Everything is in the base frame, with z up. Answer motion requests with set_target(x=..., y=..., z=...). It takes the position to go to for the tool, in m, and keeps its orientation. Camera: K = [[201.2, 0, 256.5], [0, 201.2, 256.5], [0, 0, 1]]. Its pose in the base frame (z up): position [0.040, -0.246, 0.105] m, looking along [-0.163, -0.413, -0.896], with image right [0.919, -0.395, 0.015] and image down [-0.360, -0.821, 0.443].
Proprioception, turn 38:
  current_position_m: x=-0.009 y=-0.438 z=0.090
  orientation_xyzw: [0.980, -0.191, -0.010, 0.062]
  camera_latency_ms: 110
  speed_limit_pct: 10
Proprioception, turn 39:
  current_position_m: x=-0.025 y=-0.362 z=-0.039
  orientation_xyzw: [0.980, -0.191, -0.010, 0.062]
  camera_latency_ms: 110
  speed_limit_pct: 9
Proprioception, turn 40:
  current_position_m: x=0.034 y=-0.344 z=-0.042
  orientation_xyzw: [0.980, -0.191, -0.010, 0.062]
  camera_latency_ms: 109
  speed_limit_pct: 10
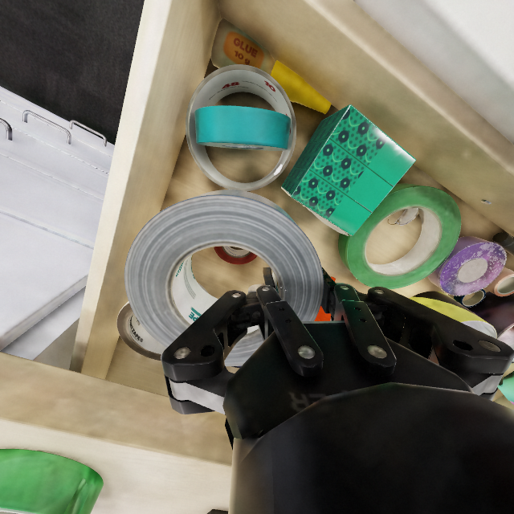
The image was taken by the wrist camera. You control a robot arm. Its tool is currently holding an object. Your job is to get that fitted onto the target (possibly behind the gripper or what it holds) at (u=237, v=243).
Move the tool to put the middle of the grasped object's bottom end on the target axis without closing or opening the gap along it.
set_target(x=0.039, y=-0.337, z=-0.042)
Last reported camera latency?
109 ms
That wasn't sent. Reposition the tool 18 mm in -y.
set_target(x=0.034, y=-0.362, z=-0.042)
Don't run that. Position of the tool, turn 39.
x=-0.025 y=-0.362 z=-0.039
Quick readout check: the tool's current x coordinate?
0.034 m
